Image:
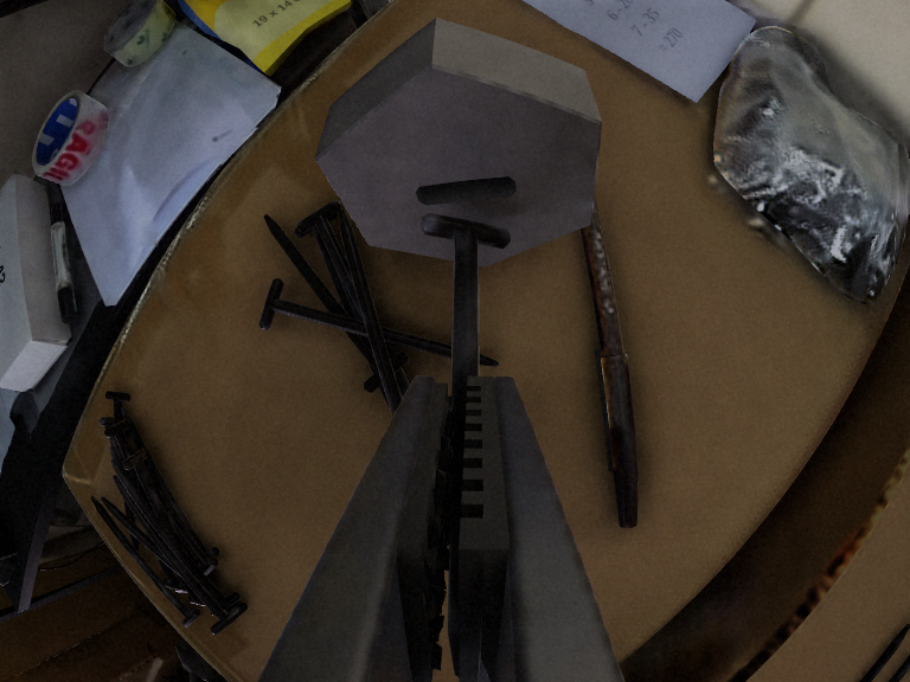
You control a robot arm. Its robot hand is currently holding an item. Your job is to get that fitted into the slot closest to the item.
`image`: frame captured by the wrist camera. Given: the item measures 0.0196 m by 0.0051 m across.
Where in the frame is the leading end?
(466, 222)
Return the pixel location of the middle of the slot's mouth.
(465, 191)
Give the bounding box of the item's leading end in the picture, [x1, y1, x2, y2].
[419, 207, 512, 235]
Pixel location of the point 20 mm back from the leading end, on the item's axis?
(465, 306)
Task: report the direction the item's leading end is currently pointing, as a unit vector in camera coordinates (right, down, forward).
[0.02, -0.94, 0.35]
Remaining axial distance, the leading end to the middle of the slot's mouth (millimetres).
4.8 mm
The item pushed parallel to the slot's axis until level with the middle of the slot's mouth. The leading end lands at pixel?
(466, 205)
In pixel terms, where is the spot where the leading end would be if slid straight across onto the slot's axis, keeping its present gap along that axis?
(465, 208)
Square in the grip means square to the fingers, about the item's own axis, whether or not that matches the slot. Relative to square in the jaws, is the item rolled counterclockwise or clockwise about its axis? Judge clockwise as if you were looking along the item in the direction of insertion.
clockwise
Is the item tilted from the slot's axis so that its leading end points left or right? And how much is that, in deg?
0.5 degrees right
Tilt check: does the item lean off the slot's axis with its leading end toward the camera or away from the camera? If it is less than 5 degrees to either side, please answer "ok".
ok
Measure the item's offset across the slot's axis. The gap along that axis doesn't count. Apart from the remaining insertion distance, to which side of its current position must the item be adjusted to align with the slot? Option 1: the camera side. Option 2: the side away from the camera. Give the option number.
1
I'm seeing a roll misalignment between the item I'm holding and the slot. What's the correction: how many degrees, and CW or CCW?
27.4° CCW
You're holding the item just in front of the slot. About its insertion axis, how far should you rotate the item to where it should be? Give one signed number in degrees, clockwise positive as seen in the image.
-27.4°
